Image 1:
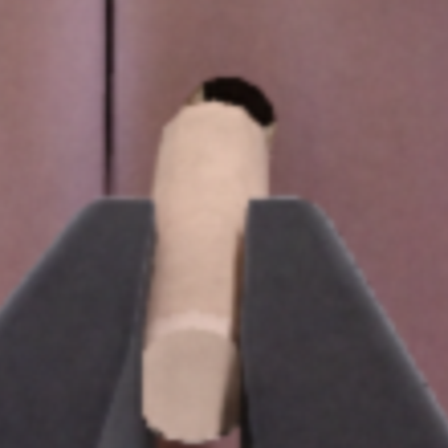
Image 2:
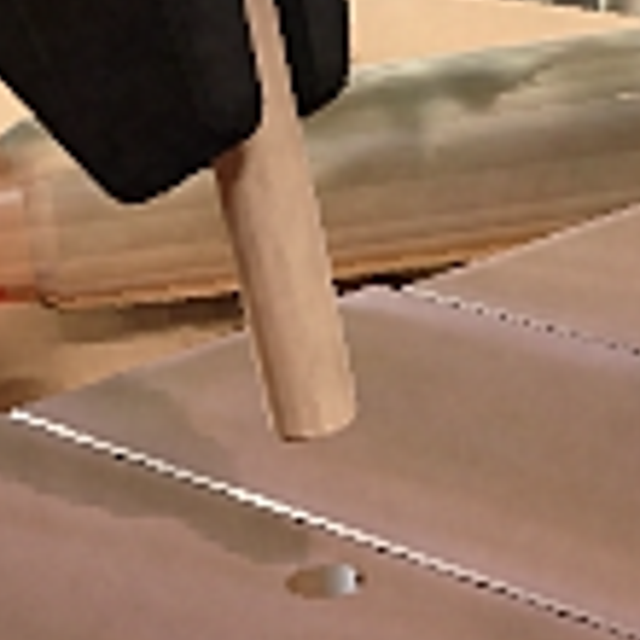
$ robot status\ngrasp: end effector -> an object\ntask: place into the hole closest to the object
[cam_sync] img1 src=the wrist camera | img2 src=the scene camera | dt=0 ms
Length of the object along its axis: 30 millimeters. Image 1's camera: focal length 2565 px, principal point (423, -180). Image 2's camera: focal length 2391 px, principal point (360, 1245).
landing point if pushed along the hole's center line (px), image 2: (328, 585)
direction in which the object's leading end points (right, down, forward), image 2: [0.20, 0.79, 0.58]
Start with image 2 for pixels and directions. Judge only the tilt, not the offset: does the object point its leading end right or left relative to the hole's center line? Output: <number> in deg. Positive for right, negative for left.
+7
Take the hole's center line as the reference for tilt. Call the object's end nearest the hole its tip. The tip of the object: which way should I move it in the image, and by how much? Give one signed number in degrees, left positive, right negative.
7°
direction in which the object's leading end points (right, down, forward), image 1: [-0.05, -0.18, 0.98]
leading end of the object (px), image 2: (316, 428)
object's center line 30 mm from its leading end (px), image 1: (192, 384)
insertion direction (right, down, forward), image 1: [0.02, -0.07, 1.00]
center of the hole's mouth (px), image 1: (226, 125)
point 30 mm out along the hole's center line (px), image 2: (285, 94)
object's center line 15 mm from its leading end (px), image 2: (264, 181)
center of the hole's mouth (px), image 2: (324, 581)
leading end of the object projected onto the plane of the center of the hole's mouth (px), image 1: (232, 112)
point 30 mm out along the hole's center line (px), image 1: (159, 256)
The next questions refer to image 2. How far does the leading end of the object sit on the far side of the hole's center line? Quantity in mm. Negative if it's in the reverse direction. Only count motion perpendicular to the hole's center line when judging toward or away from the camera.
-0.8
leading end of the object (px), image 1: (213, 150)
